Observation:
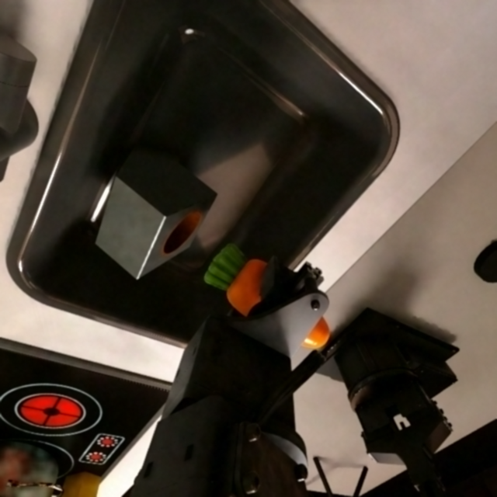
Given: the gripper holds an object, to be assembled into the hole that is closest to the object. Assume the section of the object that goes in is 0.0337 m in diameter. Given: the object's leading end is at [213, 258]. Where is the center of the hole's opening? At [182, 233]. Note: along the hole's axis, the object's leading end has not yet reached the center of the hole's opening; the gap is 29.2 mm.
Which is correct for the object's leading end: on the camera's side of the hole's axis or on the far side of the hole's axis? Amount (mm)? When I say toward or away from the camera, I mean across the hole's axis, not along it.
Hard to tell from this view: somewhere between 12.0 mm to the camera's side and 2.0 mm to the camera's side. A closer look or another angle would help.
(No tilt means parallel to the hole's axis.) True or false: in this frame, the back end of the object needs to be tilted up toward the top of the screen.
False
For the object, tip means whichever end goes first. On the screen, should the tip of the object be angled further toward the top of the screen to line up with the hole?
Yes
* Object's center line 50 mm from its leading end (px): [274, 302]
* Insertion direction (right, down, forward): [-0.77, -0.62, 0.11]
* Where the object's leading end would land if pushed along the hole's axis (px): [181, 231]
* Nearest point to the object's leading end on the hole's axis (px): [214, 259]
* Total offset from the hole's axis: 4.8 mm
